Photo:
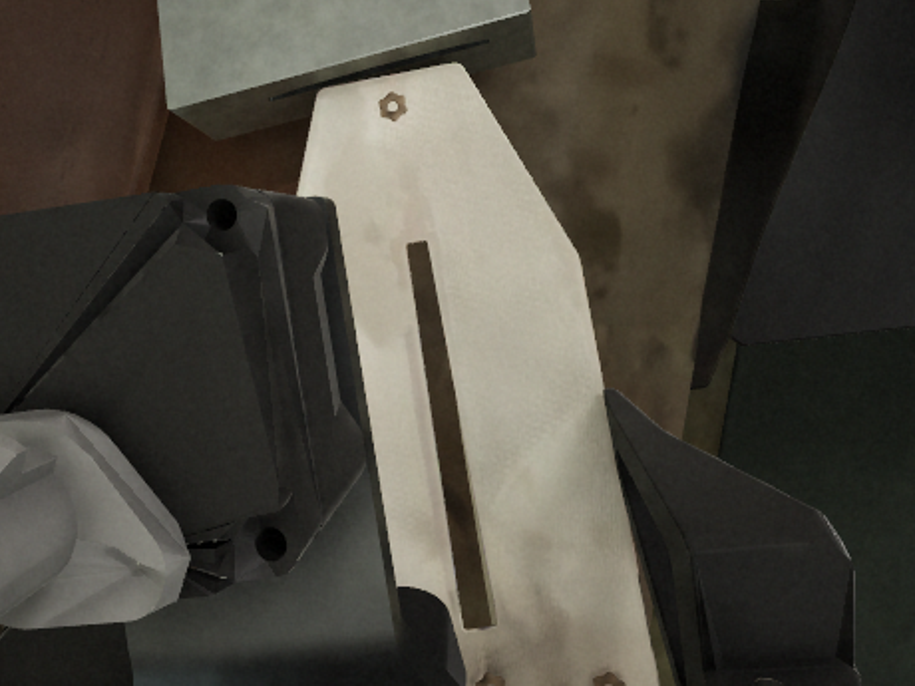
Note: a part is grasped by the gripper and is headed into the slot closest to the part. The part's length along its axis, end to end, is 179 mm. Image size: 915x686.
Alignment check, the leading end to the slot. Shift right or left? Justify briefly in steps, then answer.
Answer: Leading end at [384, 74], slot at [375, 70]
Gap along the axis ≈ 1.8 mm
Pushed straight in, it lands at [383, 68]
Its miss has a component of 8.4 px right
Scale that way ≈ 3.77 px/mm
Offset = 8.4 / 3.77 = 2.2 mm
Answer: left

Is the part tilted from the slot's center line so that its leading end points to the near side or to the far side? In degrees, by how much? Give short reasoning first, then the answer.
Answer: If it were straight, the part would be seen about 64° from end-on
It's seen about 71° from end-on
Its back end leans 71 - 64 = 7° to the far side, so its leading end points to the near side
Answer: near side, 7°

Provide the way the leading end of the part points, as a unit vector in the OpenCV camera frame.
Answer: [-0.16, -0.98, 0.15]

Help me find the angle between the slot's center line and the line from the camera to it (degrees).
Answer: 63°
